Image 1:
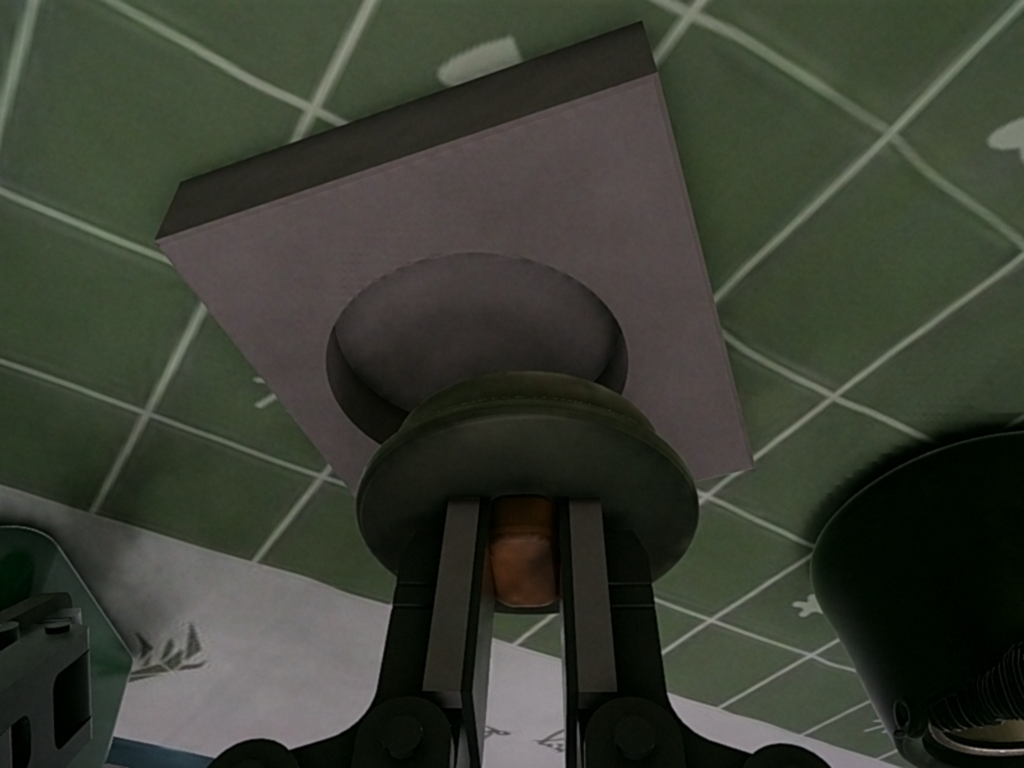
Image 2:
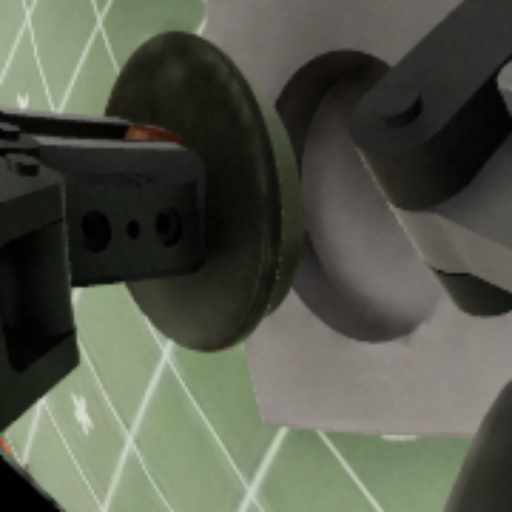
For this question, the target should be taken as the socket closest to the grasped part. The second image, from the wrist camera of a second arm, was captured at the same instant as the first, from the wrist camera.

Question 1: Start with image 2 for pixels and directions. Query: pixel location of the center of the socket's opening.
(347, 195)

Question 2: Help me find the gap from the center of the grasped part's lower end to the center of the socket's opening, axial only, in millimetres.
27.9

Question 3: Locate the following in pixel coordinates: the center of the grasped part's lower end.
(224, 195)

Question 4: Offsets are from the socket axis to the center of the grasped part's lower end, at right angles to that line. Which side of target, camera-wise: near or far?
Far.

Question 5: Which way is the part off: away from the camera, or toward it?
away

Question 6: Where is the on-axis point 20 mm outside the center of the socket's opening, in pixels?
(281, 191)

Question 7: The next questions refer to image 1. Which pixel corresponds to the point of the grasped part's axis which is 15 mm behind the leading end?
(526, 532)

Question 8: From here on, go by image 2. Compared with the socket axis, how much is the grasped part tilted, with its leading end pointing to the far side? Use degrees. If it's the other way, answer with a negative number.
2

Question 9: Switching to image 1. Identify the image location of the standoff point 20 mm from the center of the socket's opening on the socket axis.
(477, 447)

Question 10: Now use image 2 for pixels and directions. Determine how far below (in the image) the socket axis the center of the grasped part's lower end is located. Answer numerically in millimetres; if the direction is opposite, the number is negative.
1.8

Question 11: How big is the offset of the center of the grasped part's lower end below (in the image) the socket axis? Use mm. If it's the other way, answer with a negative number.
1.8

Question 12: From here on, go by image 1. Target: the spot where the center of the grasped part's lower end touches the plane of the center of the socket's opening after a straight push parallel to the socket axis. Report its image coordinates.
(522, 359)

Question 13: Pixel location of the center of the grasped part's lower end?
(527, 464)

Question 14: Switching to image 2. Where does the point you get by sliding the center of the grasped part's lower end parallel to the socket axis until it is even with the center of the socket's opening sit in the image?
(318, 202)

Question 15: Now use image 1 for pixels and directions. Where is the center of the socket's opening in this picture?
(477, 374)

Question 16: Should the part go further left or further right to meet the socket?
left
